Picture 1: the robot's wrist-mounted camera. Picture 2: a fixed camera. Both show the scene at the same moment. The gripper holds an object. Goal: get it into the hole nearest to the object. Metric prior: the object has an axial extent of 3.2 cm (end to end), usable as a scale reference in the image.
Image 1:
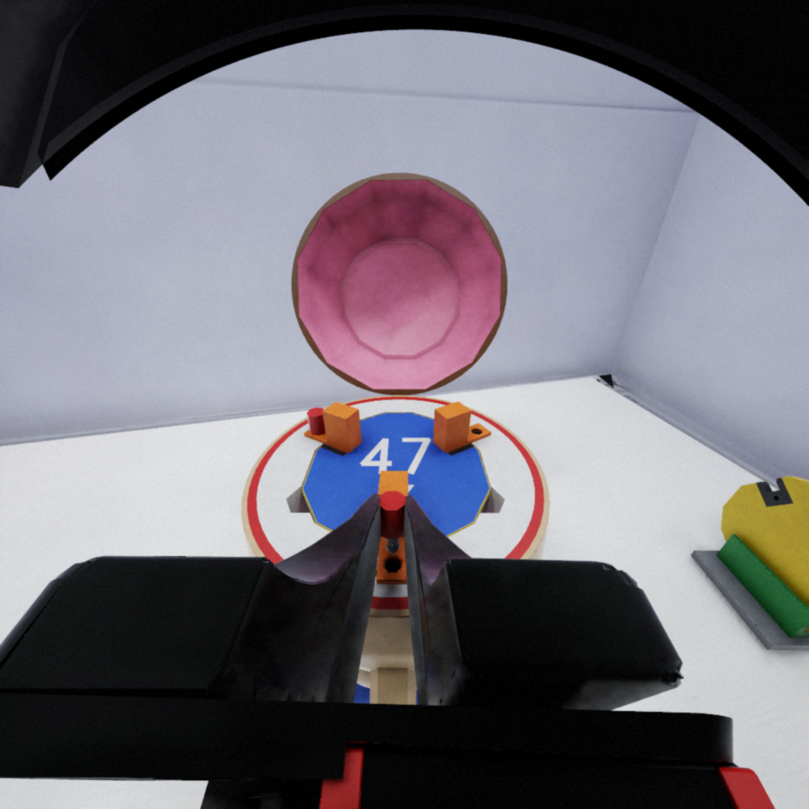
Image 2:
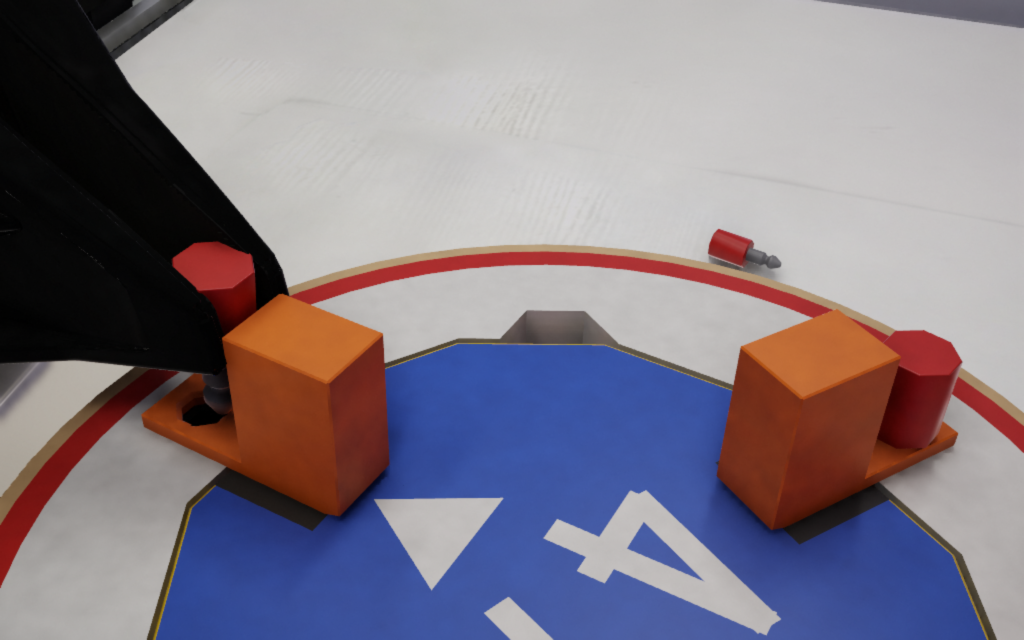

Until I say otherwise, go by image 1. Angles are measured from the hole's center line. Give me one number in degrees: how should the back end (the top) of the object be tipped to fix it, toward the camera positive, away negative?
+6°
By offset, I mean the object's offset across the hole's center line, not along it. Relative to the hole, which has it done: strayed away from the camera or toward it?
away
